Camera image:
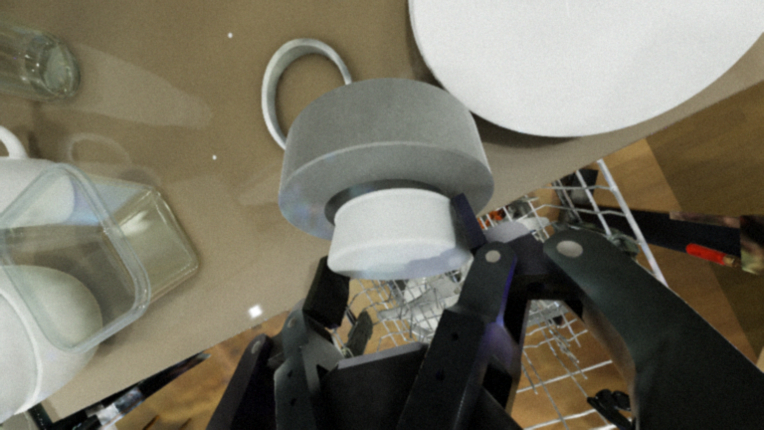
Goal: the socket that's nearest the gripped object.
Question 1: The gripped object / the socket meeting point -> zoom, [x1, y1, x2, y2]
[280, 80, 580, 380]
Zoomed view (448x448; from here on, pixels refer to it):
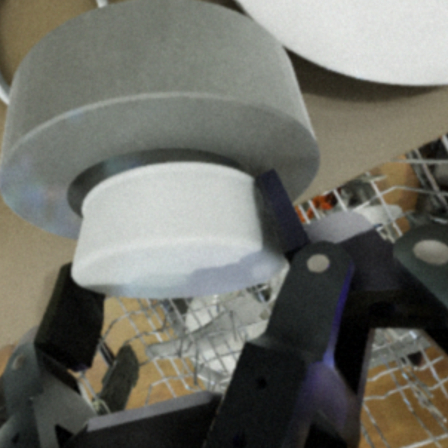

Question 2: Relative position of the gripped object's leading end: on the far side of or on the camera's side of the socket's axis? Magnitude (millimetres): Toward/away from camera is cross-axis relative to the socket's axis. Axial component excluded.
3.9 mm to the camera's side

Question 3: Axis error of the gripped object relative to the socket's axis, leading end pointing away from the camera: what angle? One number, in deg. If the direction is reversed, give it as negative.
+1

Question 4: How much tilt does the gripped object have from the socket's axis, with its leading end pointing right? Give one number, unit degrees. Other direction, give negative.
+1
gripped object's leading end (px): [172, 206]
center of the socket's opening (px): [159, 199]
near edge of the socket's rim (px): [153, 149]
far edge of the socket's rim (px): [163, 231]
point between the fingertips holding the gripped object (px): [170, 222]
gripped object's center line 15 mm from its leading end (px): [175, 242]
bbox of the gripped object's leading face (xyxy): [86, 157, 261, 236]
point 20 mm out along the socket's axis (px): [163, 247]
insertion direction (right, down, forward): [-0.06, -0.90, 0.43]
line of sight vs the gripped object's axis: 64 deg
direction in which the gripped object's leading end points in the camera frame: [-0.04, -0.89, 0.45]
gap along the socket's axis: 5.0 mm
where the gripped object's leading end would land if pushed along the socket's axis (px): [171, 194]
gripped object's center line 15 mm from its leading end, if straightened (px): [176, 242]
